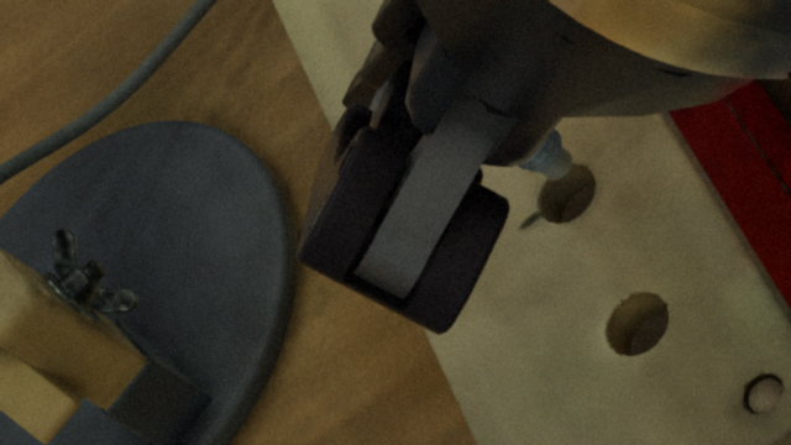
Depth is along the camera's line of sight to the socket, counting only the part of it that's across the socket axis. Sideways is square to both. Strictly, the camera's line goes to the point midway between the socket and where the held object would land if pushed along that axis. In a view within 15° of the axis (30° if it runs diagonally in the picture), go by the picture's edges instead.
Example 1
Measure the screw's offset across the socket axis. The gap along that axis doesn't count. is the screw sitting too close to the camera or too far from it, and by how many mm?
too close to the camera, 5 mm
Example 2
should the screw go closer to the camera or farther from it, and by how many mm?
farther from the camera, 5 mm
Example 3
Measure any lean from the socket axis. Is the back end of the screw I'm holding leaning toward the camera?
No.
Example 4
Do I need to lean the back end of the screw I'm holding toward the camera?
Yes.
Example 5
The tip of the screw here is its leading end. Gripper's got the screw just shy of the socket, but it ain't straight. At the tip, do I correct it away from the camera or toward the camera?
Away
